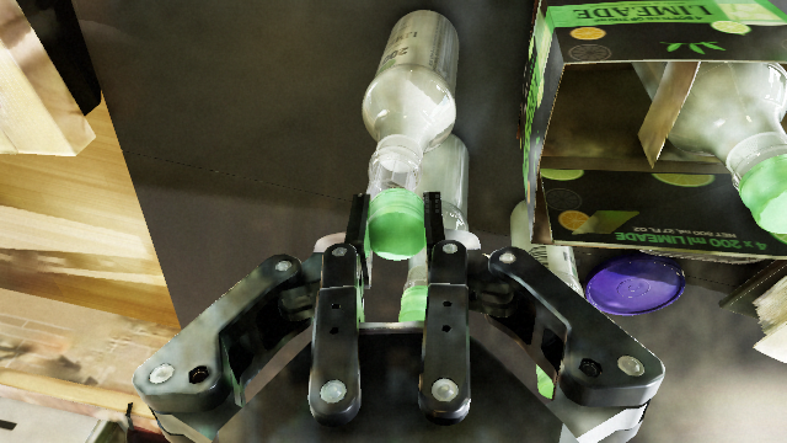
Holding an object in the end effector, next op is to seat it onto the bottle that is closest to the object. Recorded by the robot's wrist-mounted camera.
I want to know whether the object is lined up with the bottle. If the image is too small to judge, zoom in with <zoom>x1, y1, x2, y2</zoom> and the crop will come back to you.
<zoom>340, 150, 470, 280</zoom>
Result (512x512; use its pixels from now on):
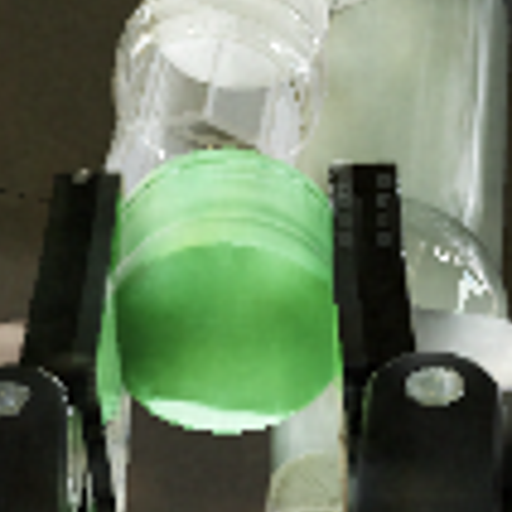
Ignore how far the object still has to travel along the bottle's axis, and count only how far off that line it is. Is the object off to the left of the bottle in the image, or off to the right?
It's off to the right.
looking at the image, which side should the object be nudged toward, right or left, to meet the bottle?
left
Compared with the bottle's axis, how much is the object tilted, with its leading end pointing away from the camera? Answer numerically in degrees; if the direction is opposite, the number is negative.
+9
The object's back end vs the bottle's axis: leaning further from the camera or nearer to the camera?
Nearer
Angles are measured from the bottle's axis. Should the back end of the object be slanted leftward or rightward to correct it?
It should be slanted leftward.
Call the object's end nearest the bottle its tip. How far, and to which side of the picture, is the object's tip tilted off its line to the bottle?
6° to the left
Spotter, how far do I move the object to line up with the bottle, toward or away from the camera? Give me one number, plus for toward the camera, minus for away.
+4.7 mm
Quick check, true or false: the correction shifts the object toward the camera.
True
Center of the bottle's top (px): (197, 182)
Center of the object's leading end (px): (226, 243)
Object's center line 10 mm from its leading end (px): (226, 299)
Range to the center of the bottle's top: 19.1 cm
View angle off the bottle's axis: 42°
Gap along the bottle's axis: 3.6 mm
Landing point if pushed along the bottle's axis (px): (231, 221)
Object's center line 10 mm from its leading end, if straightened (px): (213, 307)
